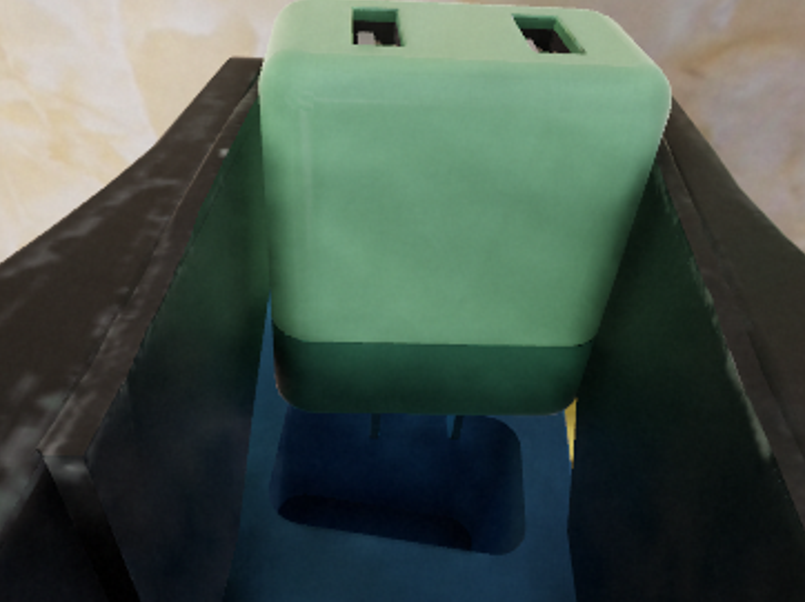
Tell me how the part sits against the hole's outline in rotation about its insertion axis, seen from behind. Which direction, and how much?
Counterclockwise, 6 degrees

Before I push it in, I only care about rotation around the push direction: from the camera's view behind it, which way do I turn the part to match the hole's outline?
Clockwise

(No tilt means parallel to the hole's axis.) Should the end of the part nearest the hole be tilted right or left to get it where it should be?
left

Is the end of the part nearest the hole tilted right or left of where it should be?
right

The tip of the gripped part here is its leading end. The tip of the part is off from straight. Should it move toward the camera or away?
away

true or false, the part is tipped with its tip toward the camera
true

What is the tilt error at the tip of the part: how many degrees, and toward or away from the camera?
5° toward the camera
